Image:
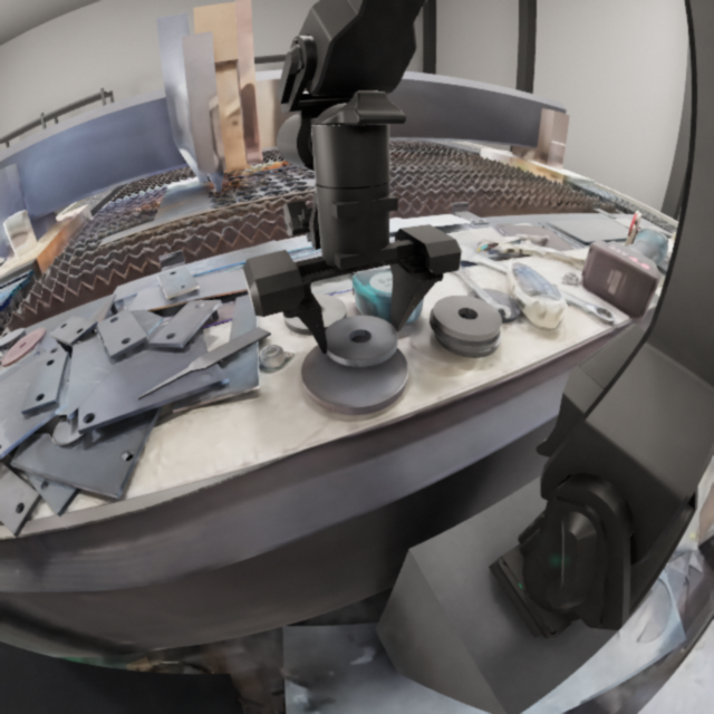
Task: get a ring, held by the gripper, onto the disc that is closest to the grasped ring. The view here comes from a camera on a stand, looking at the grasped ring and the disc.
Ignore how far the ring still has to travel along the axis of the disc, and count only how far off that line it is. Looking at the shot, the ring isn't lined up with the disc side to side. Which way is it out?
Right
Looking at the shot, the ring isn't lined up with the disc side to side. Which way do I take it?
Left
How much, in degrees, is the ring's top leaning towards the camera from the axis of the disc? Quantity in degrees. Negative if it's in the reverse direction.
-1
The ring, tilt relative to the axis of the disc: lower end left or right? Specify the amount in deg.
Right, 1°
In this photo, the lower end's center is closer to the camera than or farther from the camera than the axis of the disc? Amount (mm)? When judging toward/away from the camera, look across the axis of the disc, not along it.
Farther, 33.9 mm
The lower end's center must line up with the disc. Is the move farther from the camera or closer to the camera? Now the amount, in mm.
Closer, 33.9 mm
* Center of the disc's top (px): x=354, y=366
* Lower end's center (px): x=360, y=342
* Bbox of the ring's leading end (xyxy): [323, 321, 397, 366]
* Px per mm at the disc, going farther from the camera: 0.7
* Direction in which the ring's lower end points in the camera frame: [0.03, 0.76, 0.65]
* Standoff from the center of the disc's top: 1.7 mm
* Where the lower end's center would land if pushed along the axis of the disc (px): x=360, y=343
